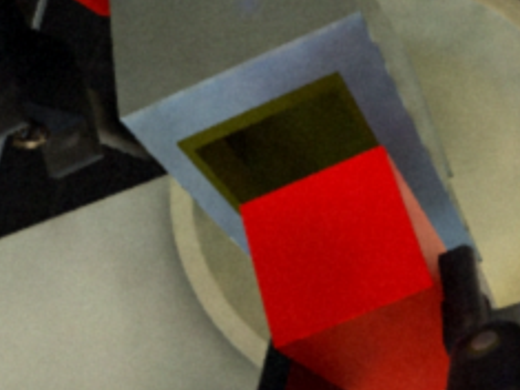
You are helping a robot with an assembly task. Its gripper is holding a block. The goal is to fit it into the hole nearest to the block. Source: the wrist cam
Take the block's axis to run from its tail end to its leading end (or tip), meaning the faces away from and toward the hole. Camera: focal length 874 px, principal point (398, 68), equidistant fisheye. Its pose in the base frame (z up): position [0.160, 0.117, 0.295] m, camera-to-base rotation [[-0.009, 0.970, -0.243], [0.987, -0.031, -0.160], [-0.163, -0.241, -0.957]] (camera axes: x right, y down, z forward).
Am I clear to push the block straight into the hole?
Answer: Not yet. Tilt the block's tail end 4° towards the camera, pivoting on its leading end. Shift the block 5.8 mm left and 2.2 mm away from the camera. Then slide it straight in.
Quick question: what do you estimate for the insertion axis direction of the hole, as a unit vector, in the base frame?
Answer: [-0.84, -0.37, -0.41]
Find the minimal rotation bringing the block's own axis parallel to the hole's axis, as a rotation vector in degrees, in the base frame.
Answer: [1, -3, 0]
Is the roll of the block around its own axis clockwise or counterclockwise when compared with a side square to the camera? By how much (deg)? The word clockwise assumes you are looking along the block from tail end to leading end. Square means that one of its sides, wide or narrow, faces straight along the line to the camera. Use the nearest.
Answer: 10° counterclockwise
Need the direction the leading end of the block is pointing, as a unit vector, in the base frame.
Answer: [-0.86, -0.37, -0.35]
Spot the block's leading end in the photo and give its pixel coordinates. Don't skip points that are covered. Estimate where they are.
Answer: (359, 237)
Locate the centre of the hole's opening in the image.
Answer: (318, 195)
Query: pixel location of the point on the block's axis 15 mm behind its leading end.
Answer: (380, 300)
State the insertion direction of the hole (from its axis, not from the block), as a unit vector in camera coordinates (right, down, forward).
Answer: [-0.29, -0.70, 0.65]
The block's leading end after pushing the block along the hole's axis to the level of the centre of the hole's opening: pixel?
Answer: (342, 182)
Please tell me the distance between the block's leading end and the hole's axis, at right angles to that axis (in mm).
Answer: 6.2
